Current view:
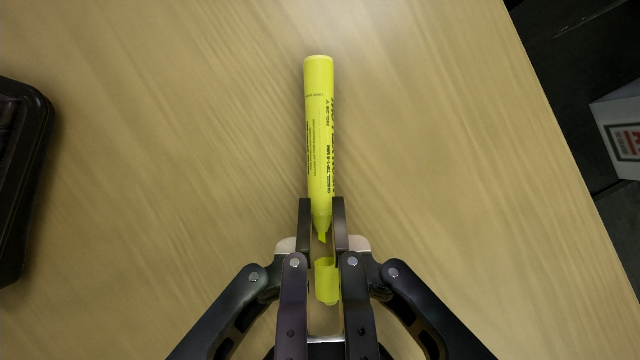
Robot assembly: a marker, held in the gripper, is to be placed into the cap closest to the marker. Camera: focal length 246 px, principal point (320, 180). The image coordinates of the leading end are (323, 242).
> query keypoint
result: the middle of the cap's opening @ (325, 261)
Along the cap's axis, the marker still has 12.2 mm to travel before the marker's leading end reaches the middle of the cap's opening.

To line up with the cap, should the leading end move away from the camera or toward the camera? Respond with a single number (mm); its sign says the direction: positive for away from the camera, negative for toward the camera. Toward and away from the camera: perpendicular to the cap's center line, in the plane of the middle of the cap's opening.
-1.7
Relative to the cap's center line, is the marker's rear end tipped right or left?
Right
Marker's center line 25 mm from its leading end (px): (322, 204)
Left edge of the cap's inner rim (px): (315, 263)
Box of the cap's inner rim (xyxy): [315, 257, 335, 266]
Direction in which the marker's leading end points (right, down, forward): [0.02, 0.99, 0.12]
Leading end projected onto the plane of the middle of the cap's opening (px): (326, 260)
